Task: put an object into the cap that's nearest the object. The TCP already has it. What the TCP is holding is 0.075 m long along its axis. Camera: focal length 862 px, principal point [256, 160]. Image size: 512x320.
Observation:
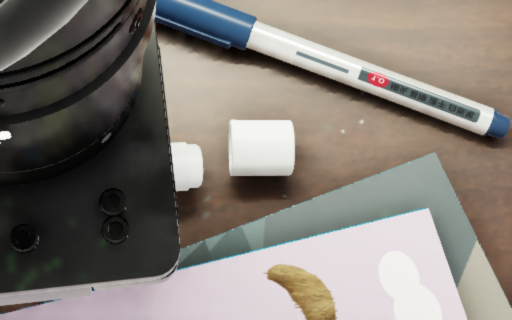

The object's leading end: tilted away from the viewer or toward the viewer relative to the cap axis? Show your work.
If it were straight, the object would be seen about 89° from end-on
It's seen about 79° from end-on
Its back end leans 89 - 79 = 10° toward the viewer, so its leading end points away from the viewer
=> Away
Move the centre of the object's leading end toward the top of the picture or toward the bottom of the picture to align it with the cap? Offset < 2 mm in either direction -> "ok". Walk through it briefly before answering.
Leading end at [199, 165], cap at [230, 147]
Gap along the axis ≈ 10.9 mm
Pushed straight in, it lands at [231, 165]
Its miss has a component of 17.6 px toward the bottom of the picture
Scale that way ≈ 2.91 px/mm
Offset = 17.6 / 2.91 = 6.0 mm
=> Up
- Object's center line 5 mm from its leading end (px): [184, 166]
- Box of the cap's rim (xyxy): [228, 123, 231, 172]
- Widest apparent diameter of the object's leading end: 44 px
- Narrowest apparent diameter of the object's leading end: 8 px
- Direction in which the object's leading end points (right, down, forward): [0.97, -0.05, 0.25]
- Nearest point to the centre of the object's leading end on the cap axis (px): [198, 148]
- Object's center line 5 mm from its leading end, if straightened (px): [184, 165]
